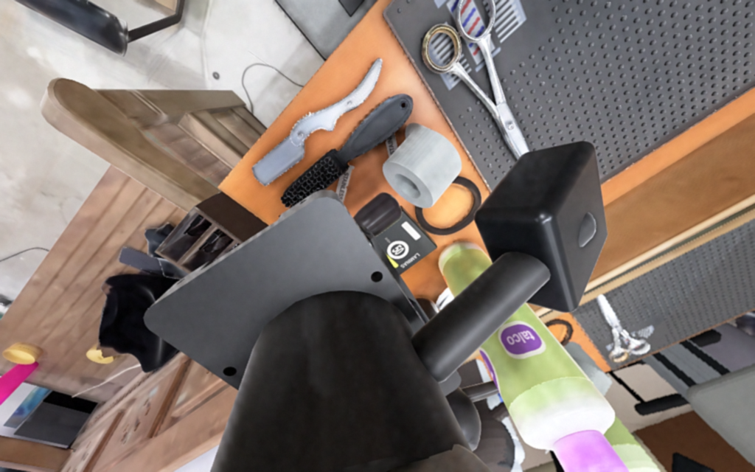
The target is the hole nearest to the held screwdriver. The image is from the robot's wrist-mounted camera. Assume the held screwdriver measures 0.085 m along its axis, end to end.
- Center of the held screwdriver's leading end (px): [394, 202]
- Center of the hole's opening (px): [406, 186]
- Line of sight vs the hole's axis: 67°
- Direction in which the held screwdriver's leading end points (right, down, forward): [0.76, -0.61, 0.21]
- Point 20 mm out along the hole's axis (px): [390, 205]
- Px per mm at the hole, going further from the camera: 0.5
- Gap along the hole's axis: 1.65 cm
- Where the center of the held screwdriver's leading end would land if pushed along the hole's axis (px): [407, 187]
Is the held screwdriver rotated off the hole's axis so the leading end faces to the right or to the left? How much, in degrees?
Right, 11°
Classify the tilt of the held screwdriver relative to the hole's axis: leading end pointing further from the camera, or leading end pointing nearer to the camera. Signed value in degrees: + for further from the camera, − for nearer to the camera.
2
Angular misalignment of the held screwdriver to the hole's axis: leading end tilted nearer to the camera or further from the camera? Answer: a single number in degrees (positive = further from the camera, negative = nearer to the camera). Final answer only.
2
